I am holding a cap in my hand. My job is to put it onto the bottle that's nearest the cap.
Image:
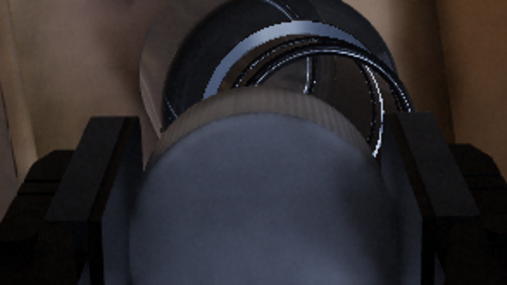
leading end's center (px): x=262, y=206
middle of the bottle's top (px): x=325, y=143
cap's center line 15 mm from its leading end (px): x=262, y=239
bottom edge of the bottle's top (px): x=324, y=243
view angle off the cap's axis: 17°
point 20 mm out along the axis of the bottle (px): x=361, y=173
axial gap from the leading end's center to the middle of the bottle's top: 12 mm
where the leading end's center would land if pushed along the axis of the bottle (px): x=246, y=185
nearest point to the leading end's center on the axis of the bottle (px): x=346, y=160
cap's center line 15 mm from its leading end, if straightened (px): x=284, y=236
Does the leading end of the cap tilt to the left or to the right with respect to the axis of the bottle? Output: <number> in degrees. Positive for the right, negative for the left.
+12
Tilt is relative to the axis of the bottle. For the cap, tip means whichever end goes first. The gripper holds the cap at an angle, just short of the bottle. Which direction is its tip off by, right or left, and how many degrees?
Right, 12 degrees
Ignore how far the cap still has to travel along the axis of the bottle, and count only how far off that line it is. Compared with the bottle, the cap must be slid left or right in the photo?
Right
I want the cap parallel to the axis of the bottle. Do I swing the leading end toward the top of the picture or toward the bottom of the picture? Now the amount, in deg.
down, 1°
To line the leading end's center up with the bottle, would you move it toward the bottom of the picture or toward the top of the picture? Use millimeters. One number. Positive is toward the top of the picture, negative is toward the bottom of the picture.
+6
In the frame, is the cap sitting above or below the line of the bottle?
Below
